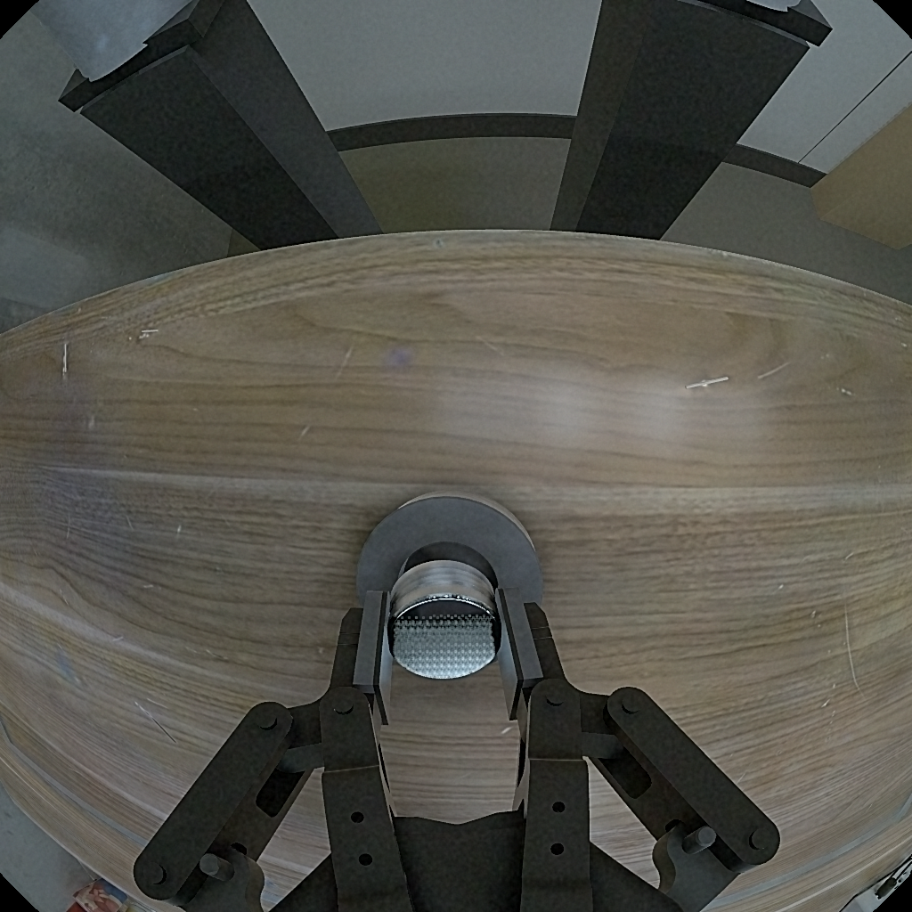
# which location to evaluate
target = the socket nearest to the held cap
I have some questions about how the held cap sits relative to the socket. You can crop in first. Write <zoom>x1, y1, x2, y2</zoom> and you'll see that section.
<zoom>350, 510, 570, 730</zoom>
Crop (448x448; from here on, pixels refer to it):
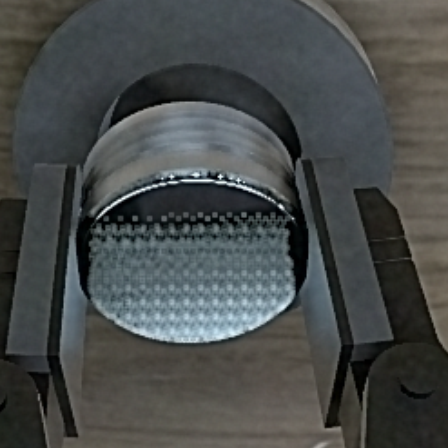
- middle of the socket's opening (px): (198, 163)
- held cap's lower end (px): (188, 191)
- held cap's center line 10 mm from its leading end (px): (190, 230)
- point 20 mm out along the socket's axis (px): (184, 206)
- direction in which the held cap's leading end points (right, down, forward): [-0.06, -0.31, 0.95]
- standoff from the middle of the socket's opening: 12.8 mm
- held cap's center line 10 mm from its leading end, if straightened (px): (180, 215)
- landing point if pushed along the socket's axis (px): (197, 165)

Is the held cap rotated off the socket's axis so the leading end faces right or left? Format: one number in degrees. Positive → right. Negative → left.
-13

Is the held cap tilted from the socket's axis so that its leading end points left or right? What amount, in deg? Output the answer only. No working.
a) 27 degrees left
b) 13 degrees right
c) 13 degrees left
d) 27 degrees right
c

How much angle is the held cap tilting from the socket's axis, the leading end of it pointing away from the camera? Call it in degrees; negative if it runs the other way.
-13

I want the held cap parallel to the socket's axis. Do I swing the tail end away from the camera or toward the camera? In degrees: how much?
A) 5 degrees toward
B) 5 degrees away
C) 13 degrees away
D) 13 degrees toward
D

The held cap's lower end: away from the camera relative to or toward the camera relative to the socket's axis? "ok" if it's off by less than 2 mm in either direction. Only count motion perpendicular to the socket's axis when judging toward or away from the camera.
ok
